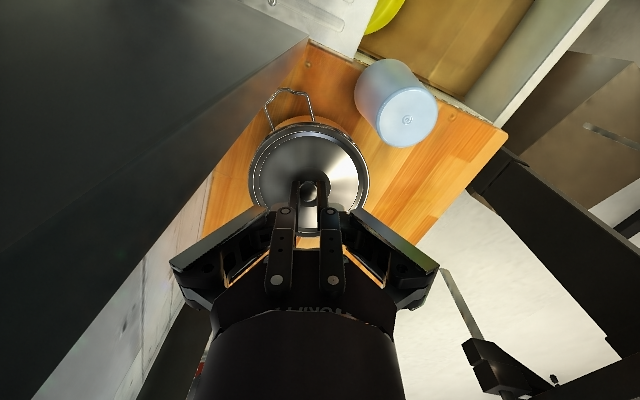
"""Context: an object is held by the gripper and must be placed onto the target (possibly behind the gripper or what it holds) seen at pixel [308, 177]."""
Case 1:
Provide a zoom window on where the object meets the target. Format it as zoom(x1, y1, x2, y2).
zoom(190, 40, 410, 260)
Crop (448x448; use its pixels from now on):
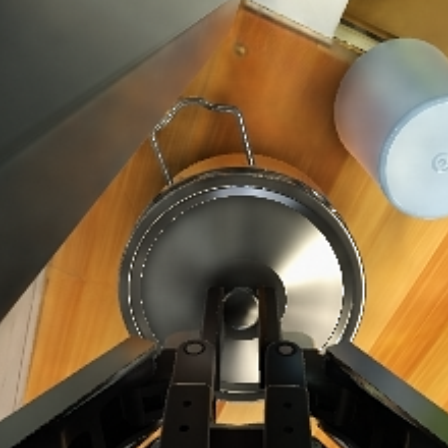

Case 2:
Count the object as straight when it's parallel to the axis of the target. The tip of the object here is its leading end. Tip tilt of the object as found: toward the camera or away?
As found, the tip is tilted 10° away from the camera.

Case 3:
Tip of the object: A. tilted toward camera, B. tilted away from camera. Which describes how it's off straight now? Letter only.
B

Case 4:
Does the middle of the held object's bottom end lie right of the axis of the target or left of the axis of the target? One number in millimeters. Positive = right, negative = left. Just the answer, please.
0

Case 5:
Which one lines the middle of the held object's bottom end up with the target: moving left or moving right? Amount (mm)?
0 mm

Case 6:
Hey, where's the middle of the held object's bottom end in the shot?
(242, 296)

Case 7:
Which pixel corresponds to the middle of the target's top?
(241, 280)

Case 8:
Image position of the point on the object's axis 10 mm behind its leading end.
(242, 306)

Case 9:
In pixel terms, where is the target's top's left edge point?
(124, 276)

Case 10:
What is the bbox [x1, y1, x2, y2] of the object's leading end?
[120, 171, 363, 398]

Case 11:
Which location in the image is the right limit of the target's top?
(357, 285)

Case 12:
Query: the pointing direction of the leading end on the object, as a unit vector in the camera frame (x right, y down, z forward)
[-0.01, -0.44, 0.90]

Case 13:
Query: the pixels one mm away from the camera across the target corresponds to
2.0

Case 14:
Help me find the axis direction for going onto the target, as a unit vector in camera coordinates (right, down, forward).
[-0.02, -0.59, 0.81]

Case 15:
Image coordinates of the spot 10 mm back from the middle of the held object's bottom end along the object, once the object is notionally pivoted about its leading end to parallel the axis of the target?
(242, 310)

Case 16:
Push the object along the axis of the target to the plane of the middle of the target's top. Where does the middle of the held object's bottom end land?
(243, 281)

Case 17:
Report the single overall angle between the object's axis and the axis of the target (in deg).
10°
